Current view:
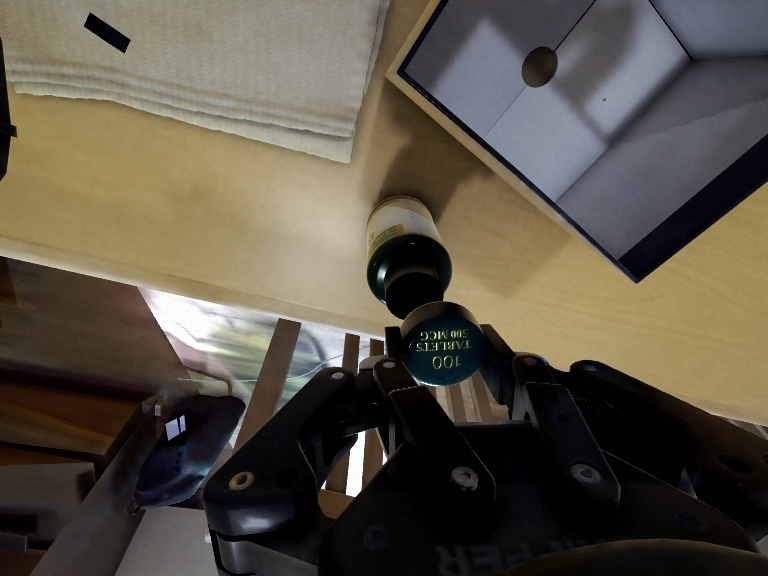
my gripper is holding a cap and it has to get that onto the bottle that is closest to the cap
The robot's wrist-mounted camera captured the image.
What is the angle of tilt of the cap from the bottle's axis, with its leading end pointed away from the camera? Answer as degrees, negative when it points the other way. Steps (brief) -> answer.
If it were straight, the cap would be seen about 41° from end-on
It's seen about 37° from end-on
Its back end leans 41 - 37 = 4° towards the camera, so its leading end points away from the camera
Final answer: 4
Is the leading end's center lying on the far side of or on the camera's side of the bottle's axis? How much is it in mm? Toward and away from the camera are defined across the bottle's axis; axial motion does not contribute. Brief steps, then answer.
Leading end at (438, 335), bottle at (414, 297)
Gap along the axis ≈ 20.4 mm
Pushed straight on, it lands at (432, 311)
Its miss has a component of 17.0 px away from the camera
Scale that way ≈ 1.53 px/mm
Offset = 17.0 / 1.53 = 11.1 mm
Final answer: far side, 11.1 mm
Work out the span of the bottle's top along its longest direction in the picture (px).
59 px
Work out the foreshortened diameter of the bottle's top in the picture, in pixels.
48 px
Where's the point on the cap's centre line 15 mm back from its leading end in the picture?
(443, 354)
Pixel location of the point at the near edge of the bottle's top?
(408, 272)
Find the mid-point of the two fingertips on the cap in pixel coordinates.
(436, 342)
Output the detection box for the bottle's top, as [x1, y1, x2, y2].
[385, 272, 443, 321]
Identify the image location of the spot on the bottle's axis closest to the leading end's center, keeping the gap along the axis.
(419, 321)
